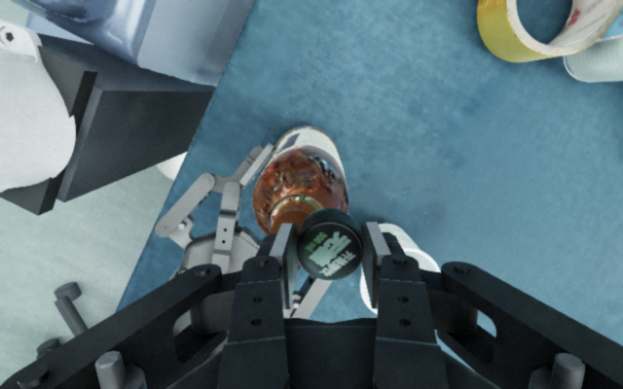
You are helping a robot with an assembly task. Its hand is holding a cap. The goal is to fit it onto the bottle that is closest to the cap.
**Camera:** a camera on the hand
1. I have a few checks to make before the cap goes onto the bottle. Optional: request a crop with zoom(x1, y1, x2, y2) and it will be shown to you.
zoom(220, 130, 440, 350)
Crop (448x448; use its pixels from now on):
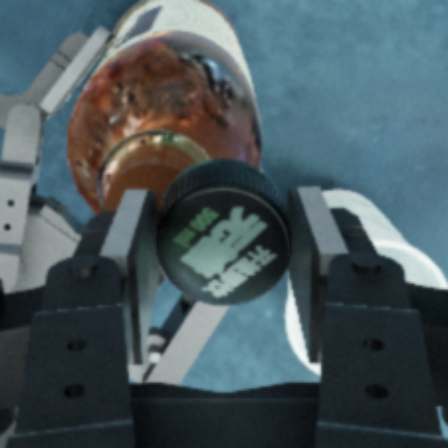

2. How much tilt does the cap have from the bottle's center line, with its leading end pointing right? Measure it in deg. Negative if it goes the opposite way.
0

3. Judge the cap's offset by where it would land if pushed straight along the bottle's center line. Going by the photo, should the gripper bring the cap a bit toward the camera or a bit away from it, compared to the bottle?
A bit away from the camera, 1.9 mm.

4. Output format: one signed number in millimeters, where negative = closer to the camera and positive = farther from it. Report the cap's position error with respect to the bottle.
-1.9
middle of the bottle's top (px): (154, 211)
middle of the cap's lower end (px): (222, 217)
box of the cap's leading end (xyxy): [159, 158, 285, 274]
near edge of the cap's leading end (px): (229, 158)
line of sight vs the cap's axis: 24 deg
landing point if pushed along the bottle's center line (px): (222, 211)
